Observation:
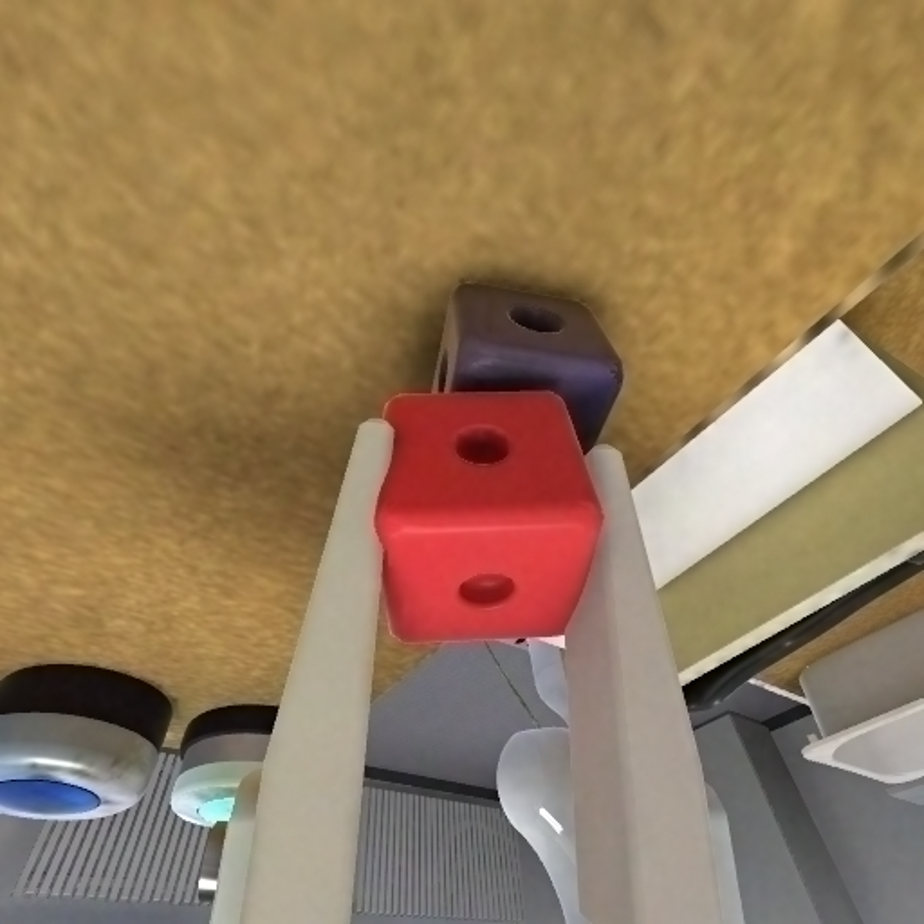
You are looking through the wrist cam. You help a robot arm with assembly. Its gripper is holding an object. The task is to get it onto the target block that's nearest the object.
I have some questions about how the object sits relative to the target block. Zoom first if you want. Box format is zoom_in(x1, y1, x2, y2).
zoom_in(270, 250, 740, 720)
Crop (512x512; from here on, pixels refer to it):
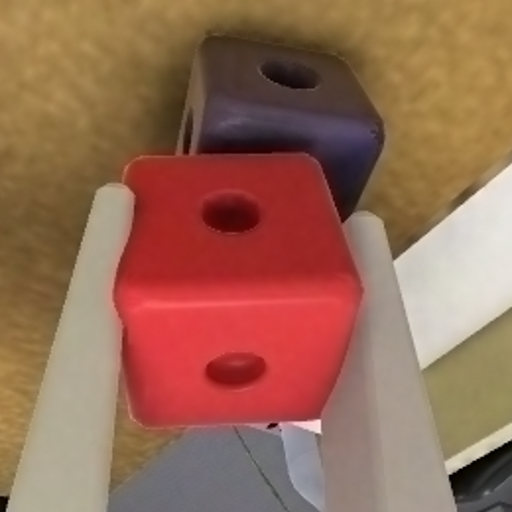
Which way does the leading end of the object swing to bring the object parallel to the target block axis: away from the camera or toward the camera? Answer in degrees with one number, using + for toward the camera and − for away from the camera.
-1.0
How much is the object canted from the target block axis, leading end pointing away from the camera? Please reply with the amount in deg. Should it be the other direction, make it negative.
-1.0
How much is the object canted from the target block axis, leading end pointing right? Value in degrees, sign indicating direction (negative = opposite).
0.4
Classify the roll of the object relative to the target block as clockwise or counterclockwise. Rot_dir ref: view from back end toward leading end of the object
Counterclockwise
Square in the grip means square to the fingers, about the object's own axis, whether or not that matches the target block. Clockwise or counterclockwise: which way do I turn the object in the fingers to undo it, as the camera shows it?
clockwise
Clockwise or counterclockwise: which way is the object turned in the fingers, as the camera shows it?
counterclockwise
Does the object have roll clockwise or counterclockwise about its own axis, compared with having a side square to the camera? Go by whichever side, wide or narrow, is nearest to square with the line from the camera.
Clockwise
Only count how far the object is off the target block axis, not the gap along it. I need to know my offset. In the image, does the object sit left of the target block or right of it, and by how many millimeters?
Left of it, 12 mm
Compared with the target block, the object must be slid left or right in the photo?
Right
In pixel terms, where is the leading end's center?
(219, 222)
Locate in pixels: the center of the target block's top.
(279, 196)
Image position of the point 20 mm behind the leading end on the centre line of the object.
(228, 302)
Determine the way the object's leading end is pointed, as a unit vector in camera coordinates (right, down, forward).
[-0.06, -0.66, 0.75]
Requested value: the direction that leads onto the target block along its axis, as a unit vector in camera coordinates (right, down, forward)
[-0.06, -0.65, 0.76]
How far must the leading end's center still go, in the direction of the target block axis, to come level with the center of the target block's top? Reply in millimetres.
4 mm
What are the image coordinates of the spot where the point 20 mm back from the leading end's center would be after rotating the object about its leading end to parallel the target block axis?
(228, 301)
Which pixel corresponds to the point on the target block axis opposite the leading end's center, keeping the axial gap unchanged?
(282, 207)
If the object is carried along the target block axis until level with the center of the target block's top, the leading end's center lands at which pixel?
(218, 210)
